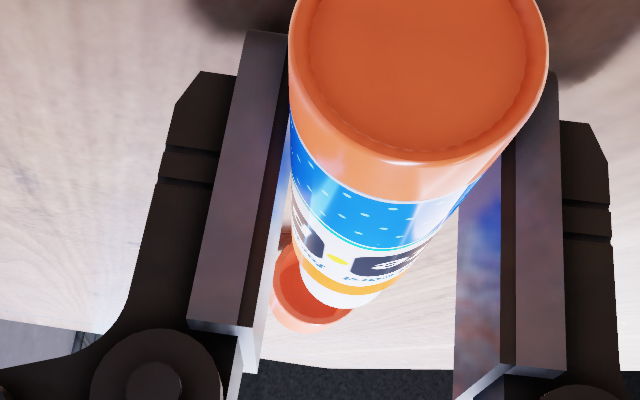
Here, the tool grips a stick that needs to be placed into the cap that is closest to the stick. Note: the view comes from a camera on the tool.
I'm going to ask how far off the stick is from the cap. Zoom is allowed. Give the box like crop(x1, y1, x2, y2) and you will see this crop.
crop(250, 170, 460, 380)
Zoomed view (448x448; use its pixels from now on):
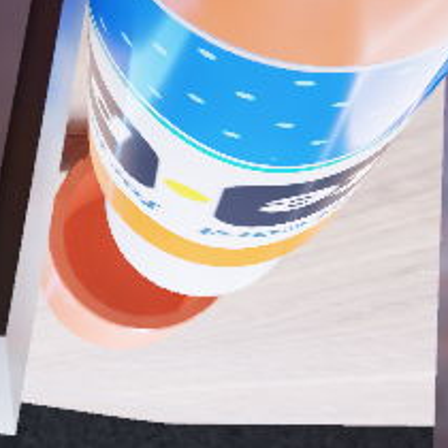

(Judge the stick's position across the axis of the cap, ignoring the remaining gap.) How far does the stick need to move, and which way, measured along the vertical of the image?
1 mm toward the top

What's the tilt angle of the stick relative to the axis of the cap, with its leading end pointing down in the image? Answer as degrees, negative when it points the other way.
+2

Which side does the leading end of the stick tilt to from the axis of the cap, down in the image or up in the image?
Down

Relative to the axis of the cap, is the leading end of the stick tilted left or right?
Right

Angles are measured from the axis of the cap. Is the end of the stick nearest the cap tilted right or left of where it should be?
right
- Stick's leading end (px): (202, 199)
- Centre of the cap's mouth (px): (146, 232)
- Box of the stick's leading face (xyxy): [106, 105, 298, 295]
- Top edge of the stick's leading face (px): (201, 105)
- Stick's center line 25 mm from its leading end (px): (219, 148)
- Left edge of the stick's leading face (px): (105, 198)
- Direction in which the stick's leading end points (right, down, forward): [-0.03, 0.26, 0.96]

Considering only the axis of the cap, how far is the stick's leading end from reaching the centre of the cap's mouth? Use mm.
Unclear from nearly end-on: about 20 to 42 mm. A side view would settle it.
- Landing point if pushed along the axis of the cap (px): (164, 243)
